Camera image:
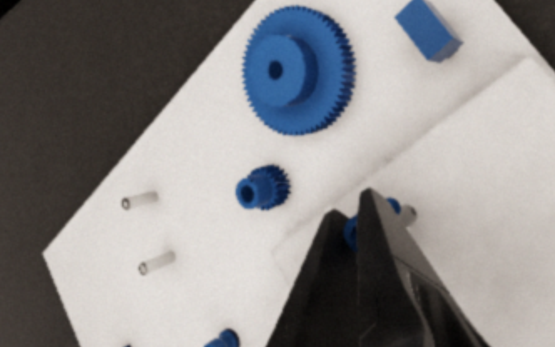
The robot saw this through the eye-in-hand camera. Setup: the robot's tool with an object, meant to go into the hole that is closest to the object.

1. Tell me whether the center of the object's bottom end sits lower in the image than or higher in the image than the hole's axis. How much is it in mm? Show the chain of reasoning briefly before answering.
Leading end at (391, 207), hole at (406, 215)
Gap along the axis ≈ 9.1 mm
Pushed straight in, it lands at (400, 201)
Its miss has a component of 13.2 px up in the image
Scale that way ≈ 2.4 px/mm
Offset = 13.2 / 2.4 = 5.5 mm
Final answer: Higher, 5.5 mm

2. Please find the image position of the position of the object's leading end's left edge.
(381, 206)

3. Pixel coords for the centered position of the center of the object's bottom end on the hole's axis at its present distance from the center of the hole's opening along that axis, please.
(398, 222)

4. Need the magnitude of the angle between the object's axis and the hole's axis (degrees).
4°

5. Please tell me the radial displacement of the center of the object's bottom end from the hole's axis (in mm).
6.2 mm
